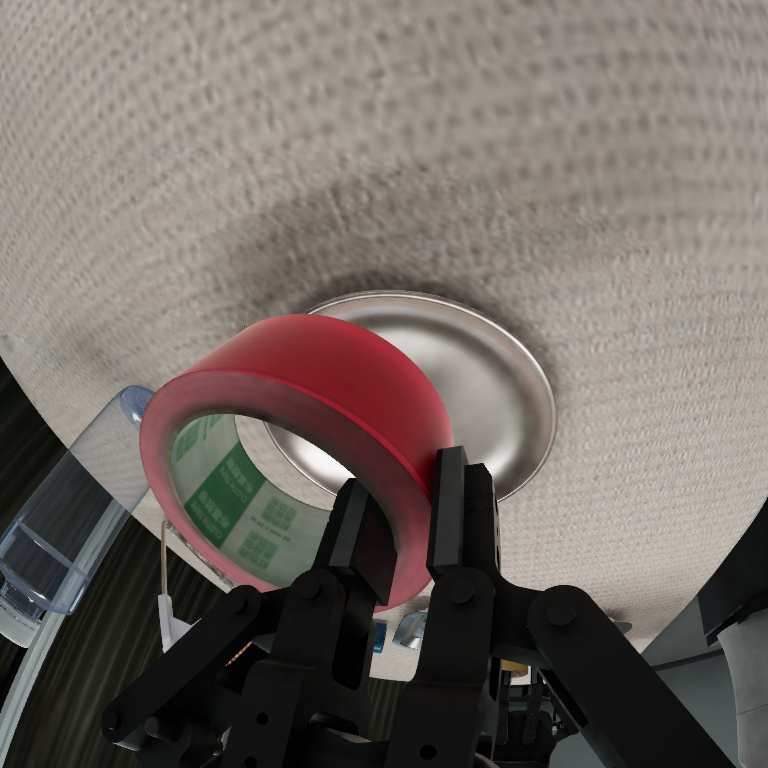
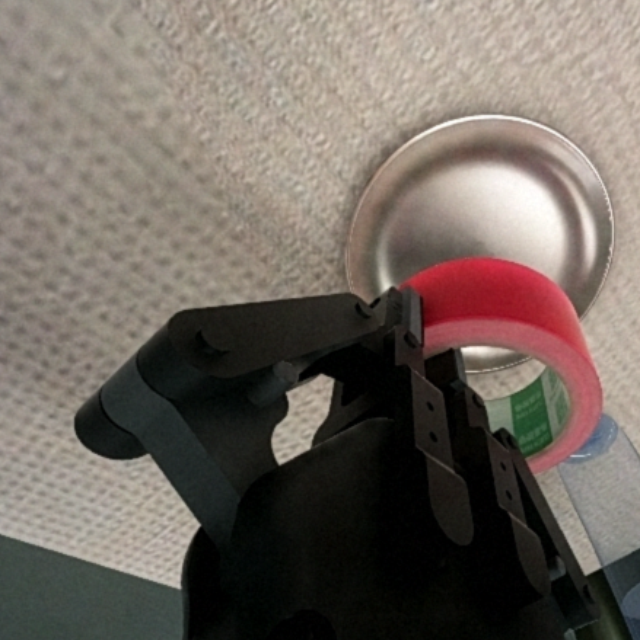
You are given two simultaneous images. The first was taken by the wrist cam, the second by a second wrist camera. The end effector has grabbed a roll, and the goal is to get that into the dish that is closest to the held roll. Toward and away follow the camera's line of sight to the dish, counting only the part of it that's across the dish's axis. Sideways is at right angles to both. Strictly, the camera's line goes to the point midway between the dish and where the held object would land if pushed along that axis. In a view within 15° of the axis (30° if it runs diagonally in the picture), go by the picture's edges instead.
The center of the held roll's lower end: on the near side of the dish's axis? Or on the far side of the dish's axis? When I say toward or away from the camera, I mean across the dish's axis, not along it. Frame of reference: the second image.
far side
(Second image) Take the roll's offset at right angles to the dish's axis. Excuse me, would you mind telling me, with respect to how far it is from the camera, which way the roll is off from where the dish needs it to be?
Too far from the camera
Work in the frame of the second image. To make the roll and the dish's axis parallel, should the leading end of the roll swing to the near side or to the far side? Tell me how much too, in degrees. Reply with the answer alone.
1 deg to the far side
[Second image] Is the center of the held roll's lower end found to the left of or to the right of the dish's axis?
left
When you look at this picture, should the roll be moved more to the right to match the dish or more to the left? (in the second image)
right
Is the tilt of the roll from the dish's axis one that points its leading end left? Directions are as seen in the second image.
no
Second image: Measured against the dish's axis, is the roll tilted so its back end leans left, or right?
left
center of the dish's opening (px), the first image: [400, 435]
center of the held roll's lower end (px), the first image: [318, 442]
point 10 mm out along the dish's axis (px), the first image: [396, 451]
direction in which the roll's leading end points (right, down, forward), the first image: [0.21, -0.45, 0.87]
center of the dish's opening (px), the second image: [485, 267]
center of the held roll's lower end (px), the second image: [478, 349]
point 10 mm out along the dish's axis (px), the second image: [489, 275]
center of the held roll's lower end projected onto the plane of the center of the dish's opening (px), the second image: [468, 322]
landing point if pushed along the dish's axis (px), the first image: [337, 397]
